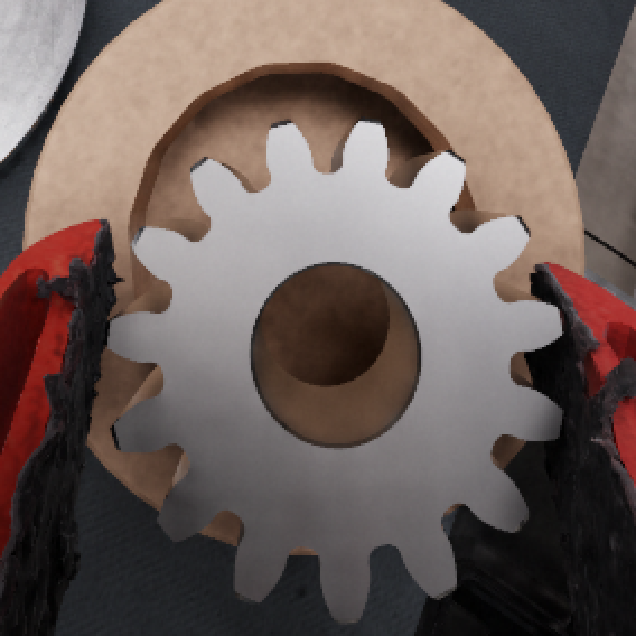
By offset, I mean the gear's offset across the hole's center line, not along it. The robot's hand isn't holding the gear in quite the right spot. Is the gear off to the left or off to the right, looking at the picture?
It's off to the right.
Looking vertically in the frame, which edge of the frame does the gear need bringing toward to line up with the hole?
The top edge
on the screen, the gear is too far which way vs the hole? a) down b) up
a
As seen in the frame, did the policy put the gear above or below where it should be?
Below
